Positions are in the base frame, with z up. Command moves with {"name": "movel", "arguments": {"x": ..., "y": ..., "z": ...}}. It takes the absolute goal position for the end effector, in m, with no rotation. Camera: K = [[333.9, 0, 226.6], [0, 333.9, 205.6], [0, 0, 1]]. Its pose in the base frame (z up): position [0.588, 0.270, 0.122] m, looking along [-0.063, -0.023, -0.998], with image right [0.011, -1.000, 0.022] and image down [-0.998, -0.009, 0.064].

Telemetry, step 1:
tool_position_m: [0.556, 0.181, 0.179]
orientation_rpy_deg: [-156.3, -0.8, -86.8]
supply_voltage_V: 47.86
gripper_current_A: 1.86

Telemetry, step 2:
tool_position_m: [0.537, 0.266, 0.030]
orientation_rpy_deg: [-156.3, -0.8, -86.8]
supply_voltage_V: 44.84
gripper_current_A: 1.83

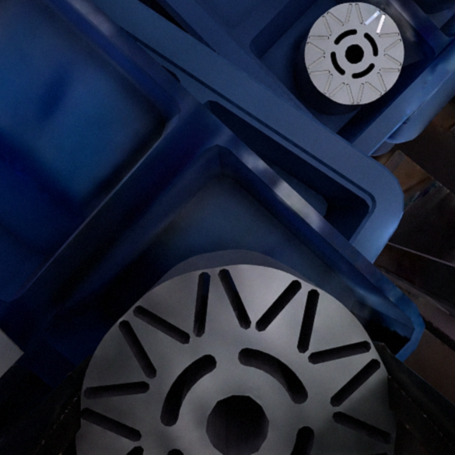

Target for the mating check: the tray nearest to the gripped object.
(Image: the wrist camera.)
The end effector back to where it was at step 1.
{"name": "movel", "arguments": {"x": 0.556, "y": 0.181, "z": 0.179}}
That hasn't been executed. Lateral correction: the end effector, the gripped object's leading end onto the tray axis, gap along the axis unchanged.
{"name": "movel", "arguments": {"x": 0.541, "y": 0.266, "z": 0.030}}
